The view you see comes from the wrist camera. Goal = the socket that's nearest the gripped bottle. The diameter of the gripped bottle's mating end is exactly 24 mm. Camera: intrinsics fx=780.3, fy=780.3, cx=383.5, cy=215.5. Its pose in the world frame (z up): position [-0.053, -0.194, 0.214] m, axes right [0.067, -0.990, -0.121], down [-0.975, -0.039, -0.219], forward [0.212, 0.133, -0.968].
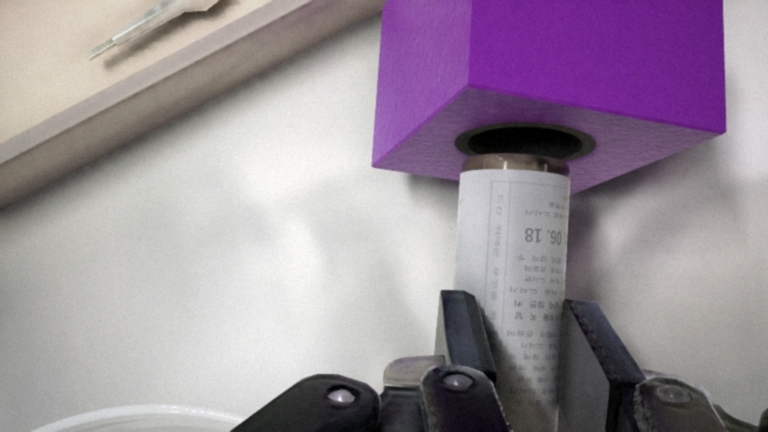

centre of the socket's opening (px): (524, 145)
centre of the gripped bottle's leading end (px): (515, 160)
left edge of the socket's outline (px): (467, 144)
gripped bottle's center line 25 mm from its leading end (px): (509, 273)
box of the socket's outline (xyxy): [467, 126, 582, 161]
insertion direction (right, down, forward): [0.07, -0.97, 0.21]
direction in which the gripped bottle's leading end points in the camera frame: [0.07, -0.99, 0.08]
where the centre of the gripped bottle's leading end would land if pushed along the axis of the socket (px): (516, 145)
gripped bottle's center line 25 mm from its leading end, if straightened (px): (511, 272)

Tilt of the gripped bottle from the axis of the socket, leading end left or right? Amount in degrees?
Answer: 1° right

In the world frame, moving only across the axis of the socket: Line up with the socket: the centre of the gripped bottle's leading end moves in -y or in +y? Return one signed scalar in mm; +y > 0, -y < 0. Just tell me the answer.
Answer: -1.8

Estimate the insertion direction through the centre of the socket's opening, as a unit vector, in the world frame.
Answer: [1.00, 0.00, 0.00]

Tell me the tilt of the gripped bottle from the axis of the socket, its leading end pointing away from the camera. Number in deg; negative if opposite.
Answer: -8

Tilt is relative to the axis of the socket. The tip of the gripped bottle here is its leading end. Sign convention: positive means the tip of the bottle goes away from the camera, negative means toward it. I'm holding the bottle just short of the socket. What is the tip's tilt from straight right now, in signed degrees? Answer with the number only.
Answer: -8

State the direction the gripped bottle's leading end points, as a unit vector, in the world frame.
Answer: [0.99, -0.02, 0.13]

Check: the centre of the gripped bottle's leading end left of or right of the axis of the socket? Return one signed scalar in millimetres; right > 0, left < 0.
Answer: -1.8

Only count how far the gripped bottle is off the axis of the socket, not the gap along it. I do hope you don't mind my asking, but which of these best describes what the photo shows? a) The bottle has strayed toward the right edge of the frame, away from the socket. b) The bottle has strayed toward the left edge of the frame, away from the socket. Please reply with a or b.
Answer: b

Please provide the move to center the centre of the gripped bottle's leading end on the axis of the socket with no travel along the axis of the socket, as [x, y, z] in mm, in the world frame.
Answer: [0.0, -1.8, 0.0]
